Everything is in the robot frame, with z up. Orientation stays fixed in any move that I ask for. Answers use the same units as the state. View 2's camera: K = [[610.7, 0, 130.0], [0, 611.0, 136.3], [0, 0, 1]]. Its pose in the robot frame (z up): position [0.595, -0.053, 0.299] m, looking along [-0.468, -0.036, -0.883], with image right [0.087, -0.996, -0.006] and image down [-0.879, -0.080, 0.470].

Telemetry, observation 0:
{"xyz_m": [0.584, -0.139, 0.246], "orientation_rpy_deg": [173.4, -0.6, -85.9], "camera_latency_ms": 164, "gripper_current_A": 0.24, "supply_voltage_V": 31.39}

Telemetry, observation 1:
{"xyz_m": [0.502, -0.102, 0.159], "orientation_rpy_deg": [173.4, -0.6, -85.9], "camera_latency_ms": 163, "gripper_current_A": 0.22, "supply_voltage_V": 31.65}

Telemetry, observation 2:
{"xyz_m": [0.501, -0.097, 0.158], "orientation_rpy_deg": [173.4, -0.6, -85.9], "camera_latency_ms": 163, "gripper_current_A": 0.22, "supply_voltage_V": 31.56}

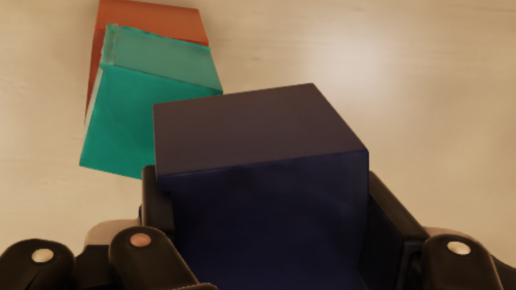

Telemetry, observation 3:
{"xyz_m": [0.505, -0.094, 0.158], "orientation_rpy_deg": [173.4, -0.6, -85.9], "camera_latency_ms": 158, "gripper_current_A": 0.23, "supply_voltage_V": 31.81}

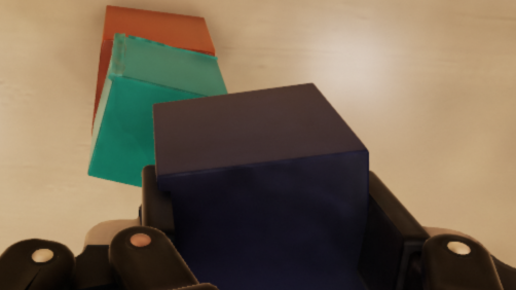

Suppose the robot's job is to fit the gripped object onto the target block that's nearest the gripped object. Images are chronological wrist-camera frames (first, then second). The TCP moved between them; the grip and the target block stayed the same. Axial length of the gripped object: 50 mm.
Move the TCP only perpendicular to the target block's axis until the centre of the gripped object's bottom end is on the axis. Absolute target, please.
[0.494, -0.069, 0.158]

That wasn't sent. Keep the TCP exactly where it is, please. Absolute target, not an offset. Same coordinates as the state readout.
[0.505, -0.094, 0.158]
